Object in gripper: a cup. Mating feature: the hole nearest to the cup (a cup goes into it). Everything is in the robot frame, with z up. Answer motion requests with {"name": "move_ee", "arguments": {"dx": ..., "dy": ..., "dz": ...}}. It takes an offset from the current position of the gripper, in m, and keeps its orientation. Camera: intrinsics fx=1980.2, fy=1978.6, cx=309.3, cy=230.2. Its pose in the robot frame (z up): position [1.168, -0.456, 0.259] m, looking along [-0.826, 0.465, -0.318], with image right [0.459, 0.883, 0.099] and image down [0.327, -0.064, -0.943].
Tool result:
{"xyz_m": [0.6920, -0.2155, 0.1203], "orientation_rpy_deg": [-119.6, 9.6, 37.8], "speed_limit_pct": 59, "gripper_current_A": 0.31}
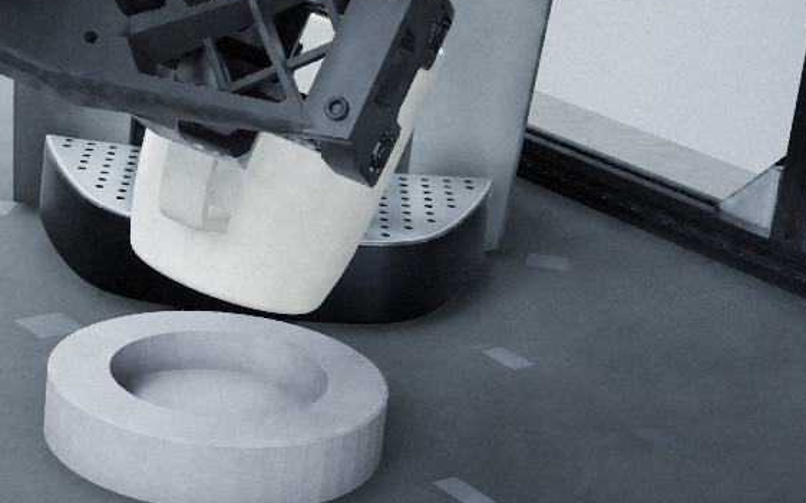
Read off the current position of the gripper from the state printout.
[0.6920, -0.2155, 0.1203]

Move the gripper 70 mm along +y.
{"name": "move_ee", "arguments": {"dx": 0.0000, "dy": 0.0700, "dz": 0.0000}}

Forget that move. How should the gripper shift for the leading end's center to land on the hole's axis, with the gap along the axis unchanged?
{"name": "move_ee", "arguments": {"dx": -0.0169, "dy": 0.0102, "dz": 0.0000}}
